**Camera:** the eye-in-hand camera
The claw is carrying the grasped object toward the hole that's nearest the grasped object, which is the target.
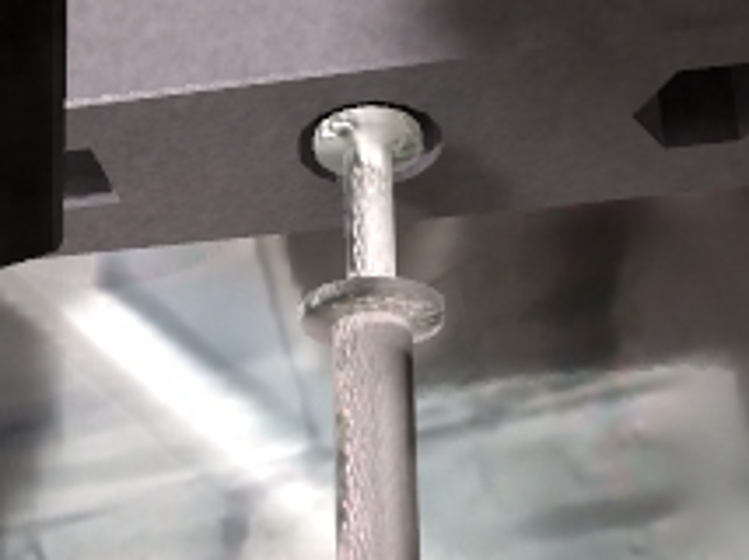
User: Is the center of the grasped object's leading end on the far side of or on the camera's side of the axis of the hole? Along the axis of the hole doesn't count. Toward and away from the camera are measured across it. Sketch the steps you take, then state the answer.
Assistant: Leading end at (367, 136), hole at (369, 146)
Gap along the axis ≈ 1.1 mm
Pushed straight in, it lands at (367, 125)
Its miss has a component of 20.5 px towards the camera
Scale that way ≈ 6.21 px/mm
Offset = 20.5 / 6.21 = 3.3 mm
Final answer: camera's side

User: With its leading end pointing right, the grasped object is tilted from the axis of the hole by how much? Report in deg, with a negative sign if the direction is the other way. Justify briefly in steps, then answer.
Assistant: Leading end at (367, 136)
30 mm back along its center line: (374, 442)
If it were straight, that would be at (376, 435)
The difference has a component of 2.3 px left
At about 11.62 px/mm, that's 2.3 / 11.62 = 0.2 mm
Its rear end leans asin(0.2 / 30) = 0° that way
Final answer: 0

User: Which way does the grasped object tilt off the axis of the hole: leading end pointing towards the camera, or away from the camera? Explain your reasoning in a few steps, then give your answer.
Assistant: Leading end at (367, 136)
30 mm back along its center line: (374, 442)
If it were straight, that would be at (376, 435)
The difference has a component of 7.9 px away from the camera
At about 4.24 px/mm, that's 7.9 / 4.24 = 1.9 mm
Its rear end leans asin(1.9 / 30) = 4° that way, so its leading end points towards the camera
Final answer: towards

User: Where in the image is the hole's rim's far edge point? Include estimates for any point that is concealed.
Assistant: (370, 186)

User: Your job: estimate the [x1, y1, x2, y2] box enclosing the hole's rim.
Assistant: [297, 102, 442, 185]

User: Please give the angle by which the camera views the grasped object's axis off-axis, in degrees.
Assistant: 59

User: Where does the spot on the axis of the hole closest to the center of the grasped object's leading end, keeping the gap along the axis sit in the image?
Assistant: (369, 156)
